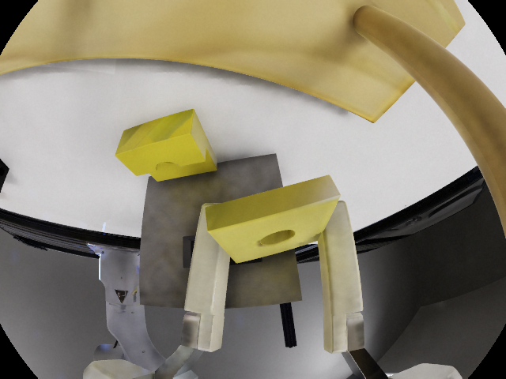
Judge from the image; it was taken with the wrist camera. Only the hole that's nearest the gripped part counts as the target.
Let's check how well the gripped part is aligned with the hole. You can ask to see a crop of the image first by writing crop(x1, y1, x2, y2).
crop(130, 60, 430, 360)
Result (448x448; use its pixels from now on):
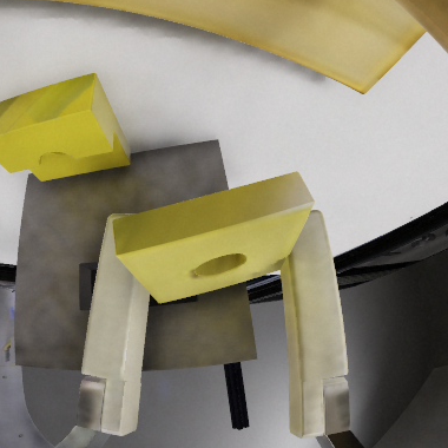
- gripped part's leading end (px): [214, 264]
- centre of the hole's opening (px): [134, 282]
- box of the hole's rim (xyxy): [79, 250, 197, 310]
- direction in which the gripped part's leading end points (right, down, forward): [0.12, 0.55, 0.82]
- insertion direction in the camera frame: [0.12, 0.45, 0.89]
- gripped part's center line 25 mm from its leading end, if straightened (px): [212, 247]
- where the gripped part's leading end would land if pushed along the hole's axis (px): [214, 266]
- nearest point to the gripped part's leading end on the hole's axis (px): [132, 281]
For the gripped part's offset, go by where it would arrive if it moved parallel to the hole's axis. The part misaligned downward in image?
No
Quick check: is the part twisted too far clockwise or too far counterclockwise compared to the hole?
counterclockwise
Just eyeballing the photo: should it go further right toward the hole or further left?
It should go further left.
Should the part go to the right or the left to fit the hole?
It should go to the left.
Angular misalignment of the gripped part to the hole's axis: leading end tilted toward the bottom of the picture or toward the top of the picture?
down
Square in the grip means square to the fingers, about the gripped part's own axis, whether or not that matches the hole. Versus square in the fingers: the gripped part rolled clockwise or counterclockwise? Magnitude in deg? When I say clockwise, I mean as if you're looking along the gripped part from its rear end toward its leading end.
15° counterclockwise
